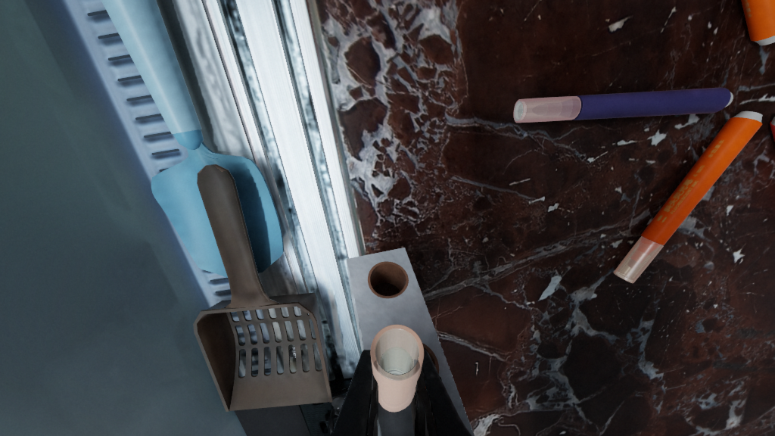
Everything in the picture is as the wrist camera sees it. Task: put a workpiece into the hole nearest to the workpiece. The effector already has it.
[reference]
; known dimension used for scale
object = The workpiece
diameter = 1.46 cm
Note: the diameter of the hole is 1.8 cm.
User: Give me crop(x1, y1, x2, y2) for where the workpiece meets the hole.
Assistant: crop(310, 286, 460, 436)
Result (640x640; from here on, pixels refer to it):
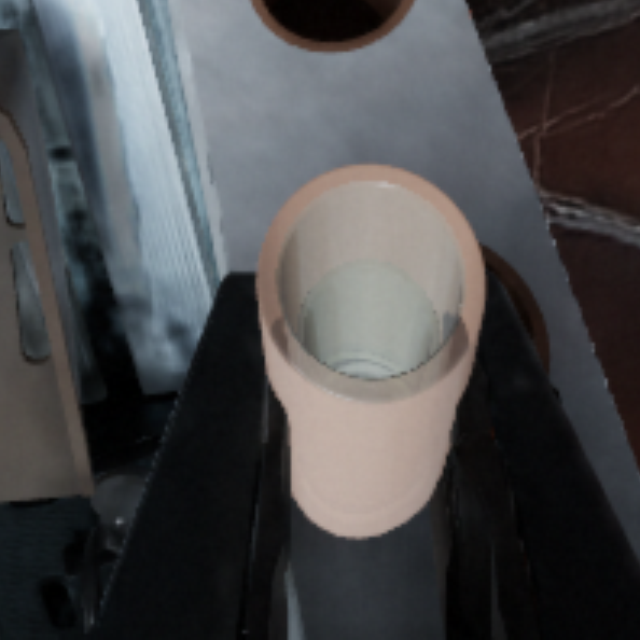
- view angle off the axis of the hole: 14.1°
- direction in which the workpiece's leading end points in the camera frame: [0.01, 0.72, 0.69]

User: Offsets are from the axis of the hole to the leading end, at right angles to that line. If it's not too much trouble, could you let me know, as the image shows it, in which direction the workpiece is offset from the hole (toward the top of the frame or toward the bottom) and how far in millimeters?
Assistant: Toward the bottom of the frame, 9 mm

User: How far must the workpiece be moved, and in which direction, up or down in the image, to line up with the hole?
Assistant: 9 mm up
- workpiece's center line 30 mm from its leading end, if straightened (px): [394, 355]
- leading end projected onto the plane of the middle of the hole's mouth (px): [355, 455]
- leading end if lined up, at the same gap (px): [454, 317]

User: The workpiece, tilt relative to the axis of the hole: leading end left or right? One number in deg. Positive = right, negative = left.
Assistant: 2.9
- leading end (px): [362, 436]

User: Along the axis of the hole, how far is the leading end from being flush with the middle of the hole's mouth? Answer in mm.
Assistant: Unclear when looking along the axis: roughly 8 to 21 mm. A look from the side would settle it.

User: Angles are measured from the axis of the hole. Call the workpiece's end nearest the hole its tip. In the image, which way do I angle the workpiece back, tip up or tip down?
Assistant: Tip up
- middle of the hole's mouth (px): [441, 342]
